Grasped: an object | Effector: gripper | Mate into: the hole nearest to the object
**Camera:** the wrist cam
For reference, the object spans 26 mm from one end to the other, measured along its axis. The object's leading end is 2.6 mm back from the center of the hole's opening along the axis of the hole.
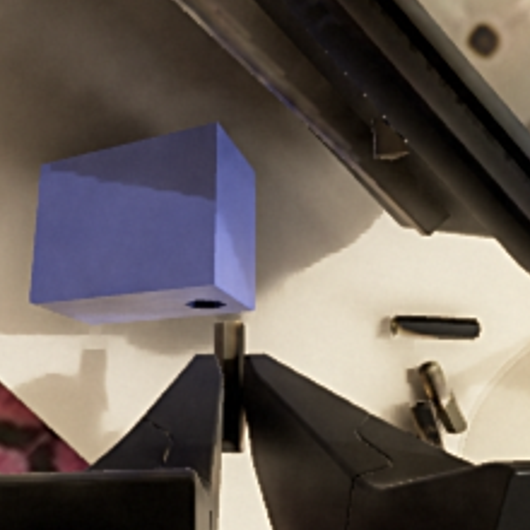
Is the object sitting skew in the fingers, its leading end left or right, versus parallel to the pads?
Right
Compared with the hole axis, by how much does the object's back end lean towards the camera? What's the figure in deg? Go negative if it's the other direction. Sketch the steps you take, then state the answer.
If it were straight, the object would be seen about 78° from end-on
It's seen about 79° from end-on
Its back end leans 79 - 78 = 1° away from the camera, so its leading end points towards the camera
Answer: -1
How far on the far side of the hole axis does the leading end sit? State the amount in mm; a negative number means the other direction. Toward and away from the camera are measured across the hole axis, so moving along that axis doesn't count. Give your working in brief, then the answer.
Leading end at (229, 322), hole at (205, 304)
Gap along the axis ≈ 2.6 mm
Pushed straight in, it lands at (229, 309)
Its miss has a component of 4.9 px away from the camera
Scale that way ≈ 1.19 px/mm
Offset = 4.9 / 1.19 = 4.1 mm
Answer: 4.1
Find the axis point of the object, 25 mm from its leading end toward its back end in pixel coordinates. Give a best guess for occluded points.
(229, 447)
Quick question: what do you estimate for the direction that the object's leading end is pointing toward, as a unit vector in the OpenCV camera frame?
[0.02, -0.98, 0.18]
